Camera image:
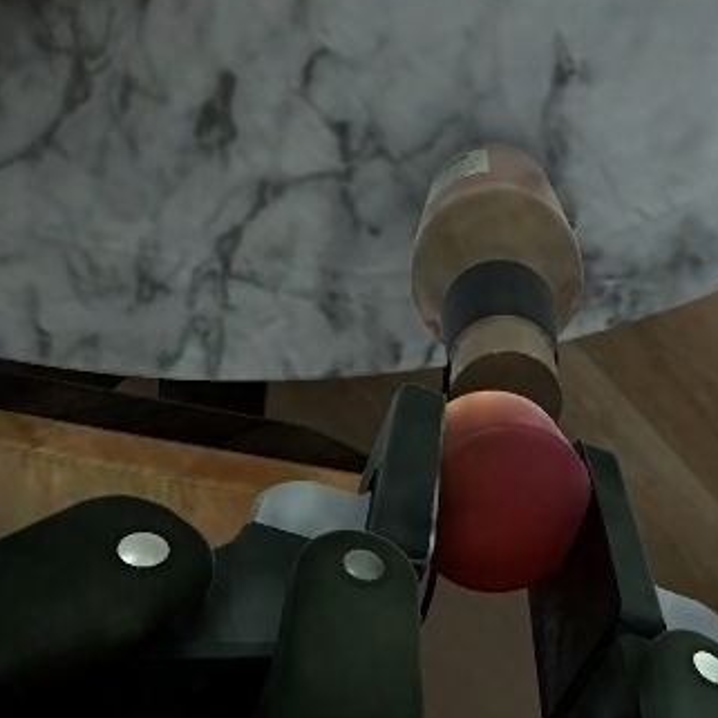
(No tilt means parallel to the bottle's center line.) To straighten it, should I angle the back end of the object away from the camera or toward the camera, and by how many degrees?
Away from the camera, 10 degrees
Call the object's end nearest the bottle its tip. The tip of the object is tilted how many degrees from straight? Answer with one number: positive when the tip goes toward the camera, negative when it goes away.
-10°
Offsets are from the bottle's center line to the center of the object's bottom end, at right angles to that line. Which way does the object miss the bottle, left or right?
left
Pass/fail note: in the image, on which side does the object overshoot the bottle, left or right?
Left
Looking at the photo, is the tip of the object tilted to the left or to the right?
To the left.
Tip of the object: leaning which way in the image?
Left
